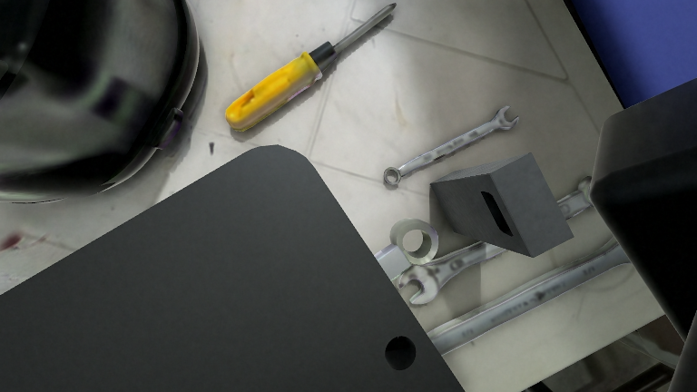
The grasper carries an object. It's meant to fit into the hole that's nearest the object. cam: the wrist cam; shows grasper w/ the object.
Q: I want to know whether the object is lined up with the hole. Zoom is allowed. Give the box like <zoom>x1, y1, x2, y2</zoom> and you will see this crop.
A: <zoom>360, 130, 550, 320</zoom>
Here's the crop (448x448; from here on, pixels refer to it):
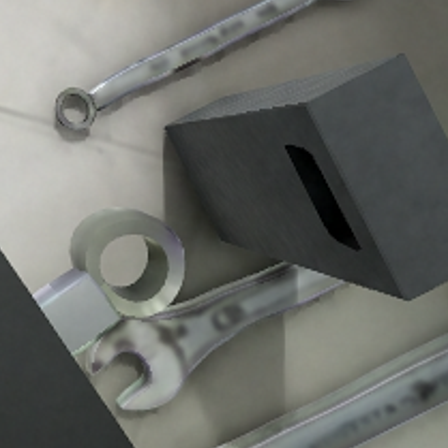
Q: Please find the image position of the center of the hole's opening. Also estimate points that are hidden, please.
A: (320, 196)
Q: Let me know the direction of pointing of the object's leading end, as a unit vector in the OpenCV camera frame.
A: [0.83, -0.56, 0.07]
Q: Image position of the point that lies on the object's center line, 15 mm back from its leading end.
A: (114, 270)
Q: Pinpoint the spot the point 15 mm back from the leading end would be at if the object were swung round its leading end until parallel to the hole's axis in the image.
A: (109, 262)
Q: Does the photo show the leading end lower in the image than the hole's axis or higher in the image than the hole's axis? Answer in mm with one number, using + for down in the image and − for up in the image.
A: -8
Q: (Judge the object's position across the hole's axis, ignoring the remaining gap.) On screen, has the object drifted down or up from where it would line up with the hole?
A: Up
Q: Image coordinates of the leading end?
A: (170, 231)
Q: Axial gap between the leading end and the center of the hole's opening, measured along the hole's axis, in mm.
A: 32 mm
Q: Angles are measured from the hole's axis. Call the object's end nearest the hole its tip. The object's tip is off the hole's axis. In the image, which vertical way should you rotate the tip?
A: Down
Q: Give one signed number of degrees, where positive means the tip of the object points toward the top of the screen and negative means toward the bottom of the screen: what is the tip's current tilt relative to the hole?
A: 8
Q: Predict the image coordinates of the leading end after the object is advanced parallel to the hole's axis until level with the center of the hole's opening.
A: (301, 165)
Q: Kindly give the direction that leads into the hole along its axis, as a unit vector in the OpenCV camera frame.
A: [0.89, -0.45, 0.01]
